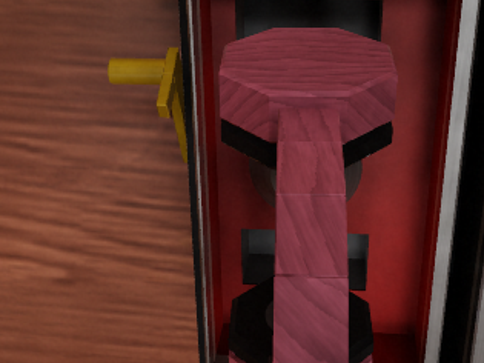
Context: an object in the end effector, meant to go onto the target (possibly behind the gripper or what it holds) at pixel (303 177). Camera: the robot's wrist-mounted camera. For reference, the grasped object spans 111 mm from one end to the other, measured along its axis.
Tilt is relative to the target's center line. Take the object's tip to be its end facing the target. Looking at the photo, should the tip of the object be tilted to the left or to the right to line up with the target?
To the right.
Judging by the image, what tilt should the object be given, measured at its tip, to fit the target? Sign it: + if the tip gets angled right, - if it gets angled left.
4°
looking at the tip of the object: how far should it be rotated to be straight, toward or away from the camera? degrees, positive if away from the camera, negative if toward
+3°
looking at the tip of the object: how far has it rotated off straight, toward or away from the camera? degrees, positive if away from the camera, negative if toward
-3°
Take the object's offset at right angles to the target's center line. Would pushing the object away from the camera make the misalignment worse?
No
